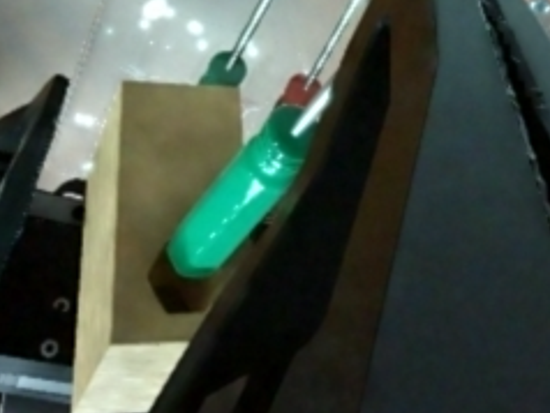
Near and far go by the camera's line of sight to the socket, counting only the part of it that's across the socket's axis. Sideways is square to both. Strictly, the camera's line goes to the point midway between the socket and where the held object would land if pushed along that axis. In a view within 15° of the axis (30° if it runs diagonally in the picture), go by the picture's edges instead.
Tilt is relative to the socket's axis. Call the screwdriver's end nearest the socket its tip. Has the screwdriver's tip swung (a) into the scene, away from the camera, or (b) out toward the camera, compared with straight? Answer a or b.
b
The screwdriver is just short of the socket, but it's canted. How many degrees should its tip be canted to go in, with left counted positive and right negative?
-5°
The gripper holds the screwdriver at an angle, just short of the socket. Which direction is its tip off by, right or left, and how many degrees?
Left, 5 degrees
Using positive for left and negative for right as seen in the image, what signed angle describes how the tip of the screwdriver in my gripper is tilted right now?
5°
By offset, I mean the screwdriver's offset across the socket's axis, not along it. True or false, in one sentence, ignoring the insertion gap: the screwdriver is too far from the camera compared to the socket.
True, it is too far from the camera.
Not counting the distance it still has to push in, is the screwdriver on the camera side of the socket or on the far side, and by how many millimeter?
On the far side, 2.7 mm.
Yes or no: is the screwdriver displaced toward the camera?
No
